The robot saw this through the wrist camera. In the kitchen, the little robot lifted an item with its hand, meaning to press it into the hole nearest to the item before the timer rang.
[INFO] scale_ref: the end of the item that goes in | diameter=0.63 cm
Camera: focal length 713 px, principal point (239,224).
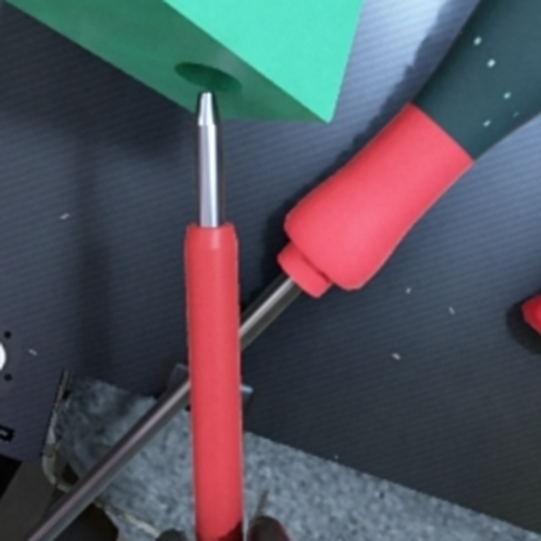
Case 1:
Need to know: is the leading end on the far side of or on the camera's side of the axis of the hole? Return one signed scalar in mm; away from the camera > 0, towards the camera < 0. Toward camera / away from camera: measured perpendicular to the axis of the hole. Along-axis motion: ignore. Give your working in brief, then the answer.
Leading end at (206,91), hole at (208,78)
Gap along the axis ≈ 0.6 mm
Pushed straight in, it lands at (207,87)
Its miss has a component of 8.8 px away from the camera
Scale that way ≈ 2.54 px/mm
Offset = 8.8 / 2.54 = 3.5 mm
Answer: 3.5

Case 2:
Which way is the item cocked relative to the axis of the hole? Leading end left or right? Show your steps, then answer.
Leading end at (206,91)
50 mm back along its center line: (217,470)
If it were straight, that would be at (87,502)
The difference has a component of 125.4 px right
At about 8.04 px/mm, that's 125.4 / 8.04 = 15.6 mm
Its tail end leans asin(15.6 / 50) = 18° that way, so its leading end points left
Answer: left

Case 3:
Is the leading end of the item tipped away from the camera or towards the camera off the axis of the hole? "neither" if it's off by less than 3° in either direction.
towards
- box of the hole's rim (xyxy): [174, 62, 242, 92]
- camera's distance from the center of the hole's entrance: 8.6 cm
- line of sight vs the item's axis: 89°
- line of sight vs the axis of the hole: 72°
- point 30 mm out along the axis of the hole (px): (136,326)
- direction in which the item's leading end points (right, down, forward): [-0.02, -0.99, -0.17]
